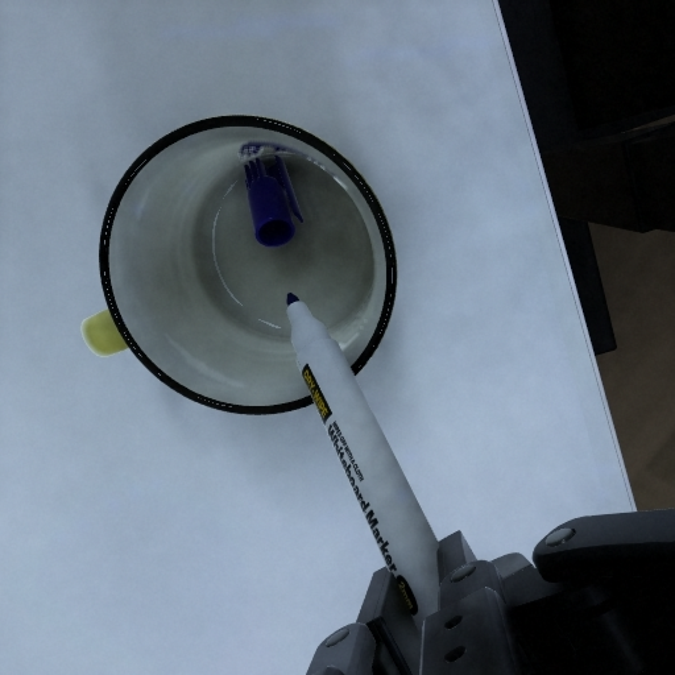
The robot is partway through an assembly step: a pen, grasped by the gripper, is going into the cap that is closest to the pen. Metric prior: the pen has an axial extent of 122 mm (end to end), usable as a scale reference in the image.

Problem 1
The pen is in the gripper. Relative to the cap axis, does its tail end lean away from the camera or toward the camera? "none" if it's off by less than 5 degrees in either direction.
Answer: none

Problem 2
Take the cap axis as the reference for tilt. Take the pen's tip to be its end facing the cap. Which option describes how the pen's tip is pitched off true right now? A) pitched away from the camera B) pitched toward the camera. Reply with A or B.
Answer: A

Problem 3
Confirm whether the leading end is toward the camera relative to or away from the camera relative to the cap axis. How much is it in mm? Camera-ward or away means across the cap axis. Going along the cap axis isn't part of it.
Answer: 2 mm toward

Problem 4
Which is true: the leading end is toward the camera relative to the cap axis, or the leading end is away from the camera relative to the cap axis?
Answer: Toward

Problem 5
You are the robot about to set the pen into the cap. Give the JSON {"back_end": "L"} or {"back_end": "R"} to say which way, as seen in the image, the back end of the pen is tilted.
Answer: {"back_end": "R"}

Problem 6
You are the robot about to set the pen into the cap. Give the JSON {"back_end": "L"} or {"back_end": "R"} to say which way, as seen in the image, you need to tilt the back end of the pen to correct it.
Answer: {"back_end": "L"}
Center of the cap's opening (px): (275, 232)
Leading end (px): (289, 293)
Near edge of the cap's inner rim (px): (272, 220)
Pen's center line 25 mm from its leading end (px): (313, 345)
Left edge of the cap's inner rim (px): (258, 236)
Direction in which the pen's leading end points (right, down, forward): [-0.37, -0.73, 0.57]
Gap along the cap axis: 33 mm
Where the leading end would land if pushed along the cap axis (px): (273, 229)
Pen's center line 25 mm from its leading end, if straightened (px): (303, 350)
